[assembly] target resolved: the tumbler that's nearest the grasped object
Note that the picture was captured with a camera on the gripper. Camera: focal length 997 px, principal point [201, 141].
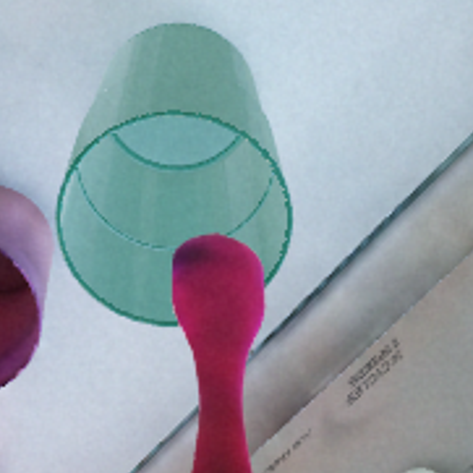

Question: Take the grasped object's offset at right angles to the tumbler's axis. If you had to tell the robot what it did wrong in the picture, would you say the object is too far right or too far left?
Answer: I'd say it's too far right.

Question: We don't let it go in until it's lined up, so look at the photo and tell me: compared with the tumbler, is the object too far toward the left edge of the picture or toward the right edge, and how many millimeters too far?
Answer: Toward the right edge, 13.7 mm

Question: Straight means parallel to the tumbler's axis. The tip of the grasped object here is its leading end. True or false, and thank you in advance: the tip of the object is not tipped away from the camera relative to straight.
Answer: True
